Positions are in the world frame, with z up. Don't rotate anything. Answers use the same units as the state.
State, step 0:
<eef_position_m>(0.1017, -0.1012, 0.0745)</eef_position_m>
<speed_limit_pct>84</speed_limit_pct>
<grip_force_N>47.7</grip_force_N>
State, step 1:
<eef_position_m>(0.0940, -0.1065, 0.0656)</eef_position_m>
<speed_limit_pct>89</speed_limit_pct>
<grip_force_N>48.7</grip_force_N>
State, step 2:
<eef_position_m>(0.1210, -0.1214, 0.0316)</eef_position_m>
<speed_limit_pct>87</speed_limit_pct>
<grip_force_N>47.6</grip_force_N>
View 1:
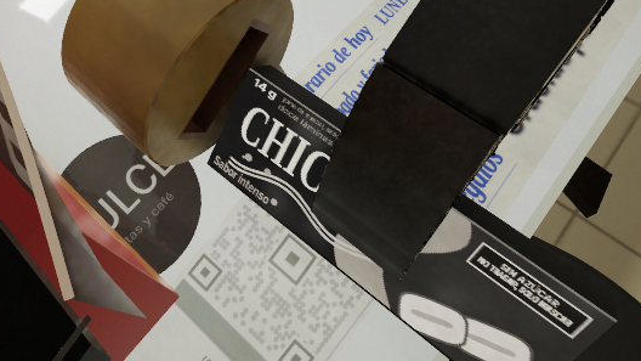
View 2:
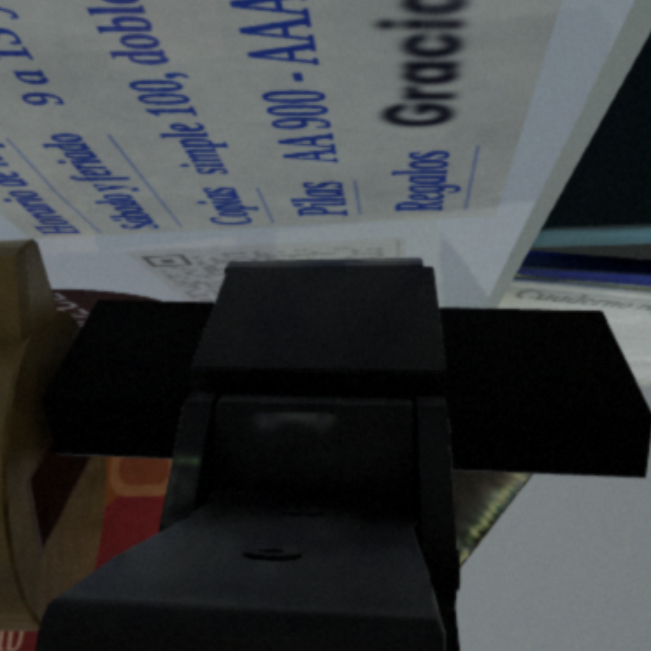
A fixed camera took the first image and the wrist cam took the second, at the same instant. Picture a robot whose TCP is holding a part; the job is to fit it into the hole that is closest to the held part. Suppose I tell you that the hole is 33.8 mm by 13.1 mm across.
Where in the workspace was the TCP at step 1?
(0.0940, -0.1065, 0.0656)
